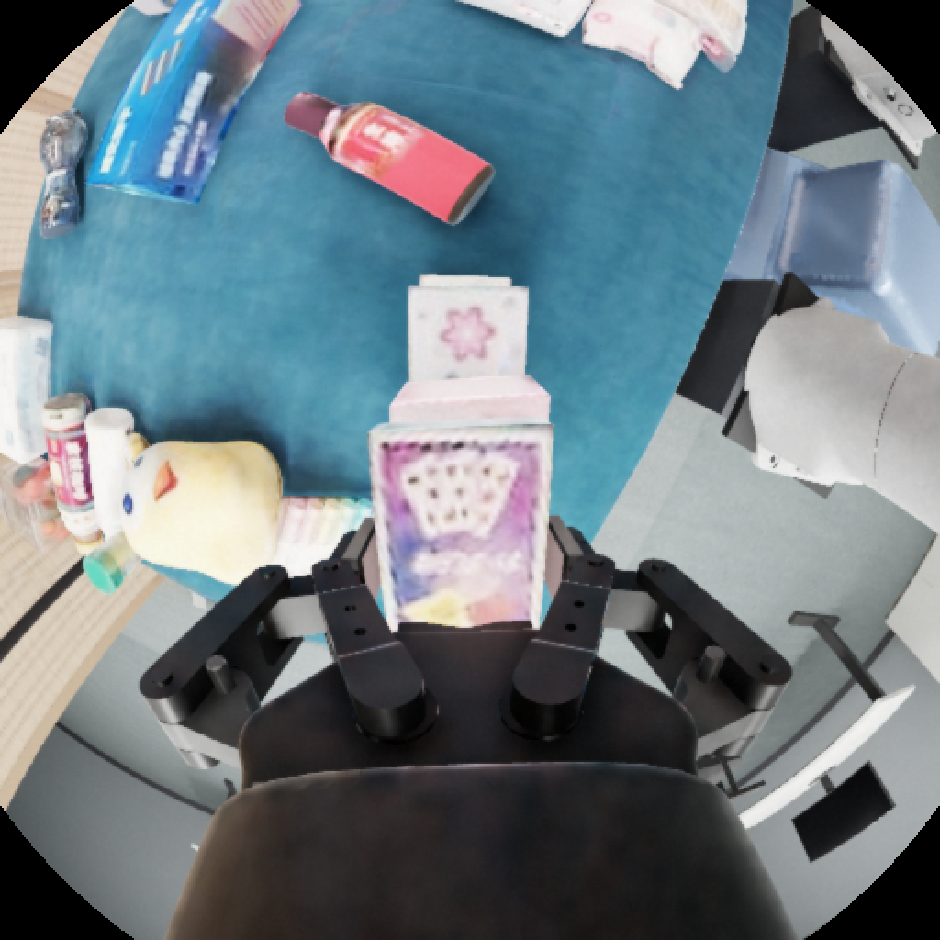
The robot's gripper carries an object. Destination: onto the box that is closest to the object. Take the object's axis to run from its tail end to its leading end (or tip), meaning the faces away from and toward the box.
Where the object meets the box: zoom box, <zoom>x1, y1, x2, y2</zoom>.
<zoom>280, 300, 670, 690</zoom>
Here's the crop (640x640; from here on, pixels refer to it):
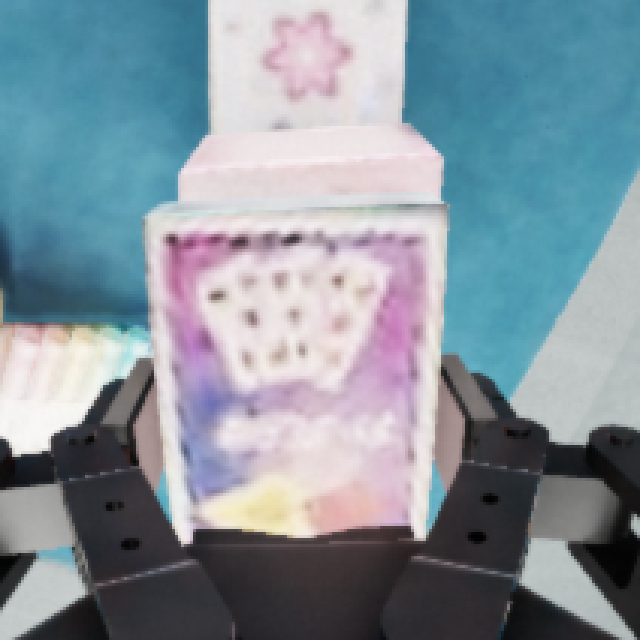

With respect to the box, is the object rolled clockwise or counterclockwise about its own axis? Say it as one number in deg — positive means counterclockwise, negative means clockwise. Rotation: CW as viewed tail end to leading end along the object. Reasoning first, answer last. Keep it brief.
Across its leading end, its midline runs from (170, 386) to (422, 382)
Matched to the box, that would run from (170, 385) to (422, 383)
So it's rolled about 0°
So: 0

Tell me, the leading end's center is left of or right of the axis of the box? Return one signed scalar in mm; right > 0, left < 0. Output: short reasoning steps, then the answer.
Leading end at (296, 385), box at (304, 340)
Gap along the axis ≈ 17.6 mm
Pushed straight on, it lands at (296, 350)
Its miss has a component of 8.2 px left
Scale that way ≈ 3.76 px/mm
Offset = 8.2 / 3.76 = 2.2 mm
So: -2.2

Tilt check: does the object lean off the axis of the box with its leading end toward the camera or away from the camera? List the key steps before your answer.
If it were straight, the object would be seen about 32° from end-on
It's seen about 25° from end-on
Its tail end leans 32 - 25 = 7° toward the camera, so its leading end points away from the camera
So: away

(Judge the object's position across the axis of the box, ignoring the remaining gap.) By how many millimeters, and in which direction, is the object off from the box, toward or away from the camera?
3.0 mm away from the camera

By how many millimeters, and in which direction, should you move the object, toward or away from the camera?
3.0 mm toward the camera

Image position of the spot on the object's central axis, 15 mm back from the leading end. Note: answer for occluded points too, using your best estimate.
(297, 413)

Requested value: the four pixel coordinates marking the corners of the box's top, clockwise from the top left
(162, 157), (445, 156), (415, 480), (193, 483)

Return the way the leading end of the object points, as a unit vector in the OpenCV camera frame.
[-0.03, -0.26, 0.96]

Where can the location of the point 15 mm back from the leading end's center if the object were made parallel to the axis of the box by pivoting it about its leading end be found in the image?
(297, 421)

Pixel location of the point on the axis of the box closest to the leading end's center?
(305, 375)
